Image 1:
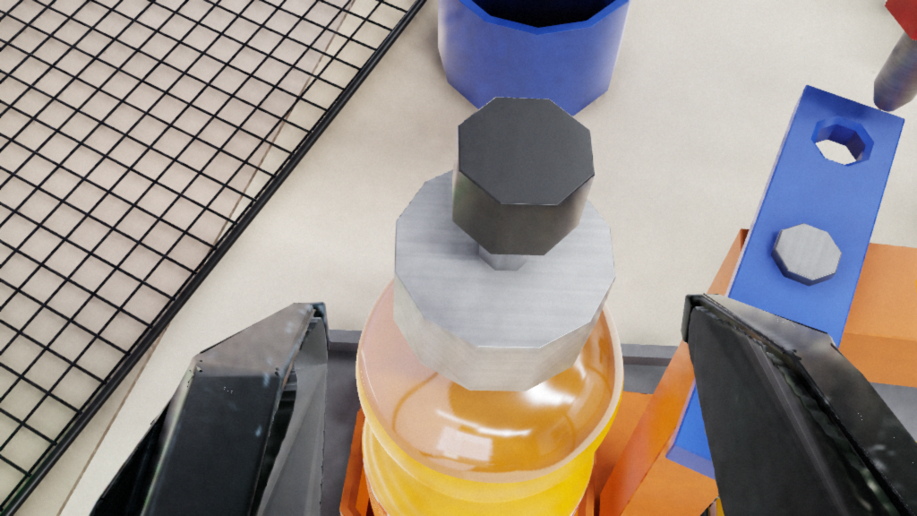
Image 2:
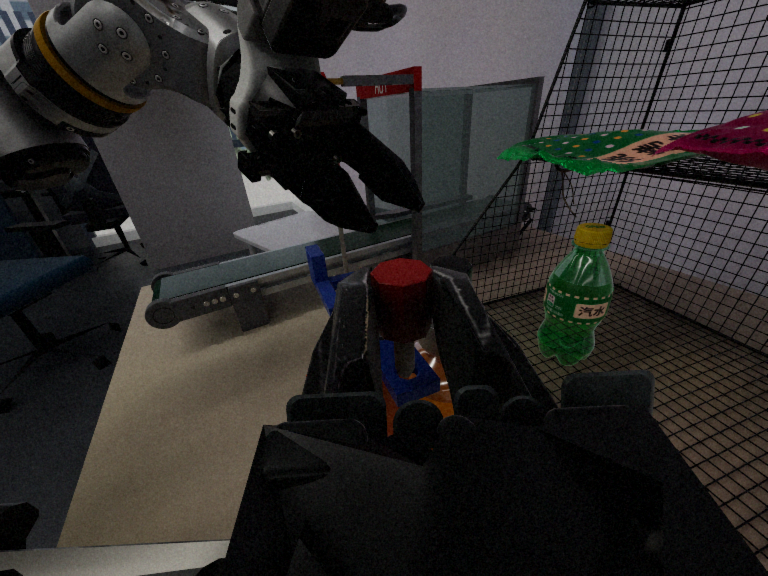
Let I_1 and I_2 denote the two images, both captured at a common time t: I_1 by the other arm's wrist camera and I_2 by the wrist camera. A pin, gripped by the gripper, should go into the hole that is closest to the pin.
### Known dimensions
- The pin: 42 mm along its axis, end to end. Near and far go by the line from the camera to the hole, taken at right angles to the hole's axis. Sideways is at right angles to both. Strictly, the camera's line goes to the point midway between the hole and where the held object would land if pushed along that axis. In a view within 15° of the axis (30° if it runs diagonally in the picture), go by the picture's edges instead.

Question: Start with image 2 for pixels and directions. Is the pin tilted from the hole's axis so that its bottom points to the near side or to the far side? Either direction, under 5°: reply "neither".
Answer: neither
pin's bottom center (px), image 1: (885, 103)
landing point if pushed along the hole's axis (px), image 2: (405, 384)
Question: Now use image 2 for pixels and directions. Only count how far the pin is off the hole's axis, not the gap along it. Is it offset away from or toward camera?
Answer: Toward
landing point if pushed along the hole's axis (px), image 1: (873, 122)
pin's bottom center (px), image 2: (405, 374)
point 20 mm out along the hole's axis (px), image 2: (405, 328)
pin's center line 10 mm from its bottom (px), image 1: (910, 63)
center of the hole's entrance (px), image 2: (407, 369)
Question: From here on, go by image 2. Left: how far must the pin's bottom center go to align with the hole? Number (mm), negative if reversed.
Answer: -1
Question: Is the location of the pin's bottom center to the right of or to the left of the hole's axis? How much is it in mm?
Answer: left, 1 mm
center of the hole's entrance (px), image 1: (842, 140)
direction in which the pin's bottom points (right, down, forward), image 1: [-0.02, 0.51, 0.86]
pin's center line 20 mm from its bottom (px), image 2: (403, 330)
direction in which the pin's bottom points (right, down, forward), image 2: [0.06, 0.86, 0.50]
